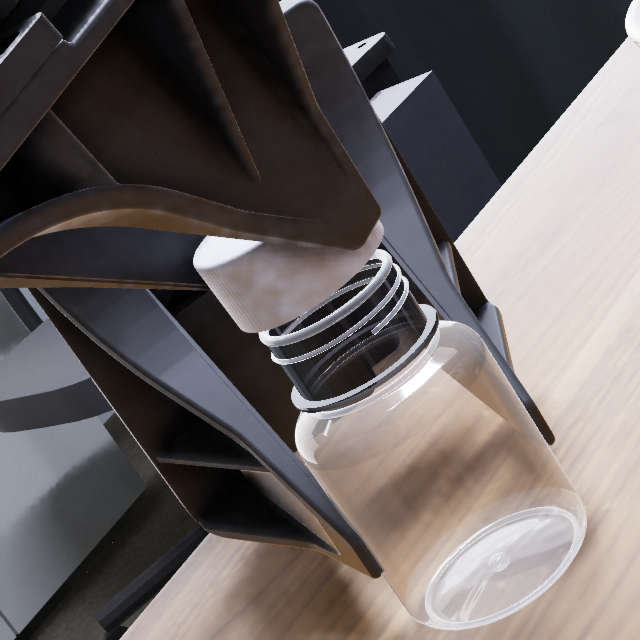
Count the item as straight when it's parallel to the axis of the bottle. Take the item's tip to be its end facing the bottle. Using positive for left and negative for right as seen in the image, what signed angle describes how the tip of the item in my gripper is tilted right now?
-3°
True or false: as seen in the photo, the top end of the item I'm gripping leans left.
True
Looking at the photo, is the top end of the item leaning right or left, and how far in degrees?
Left, 3°
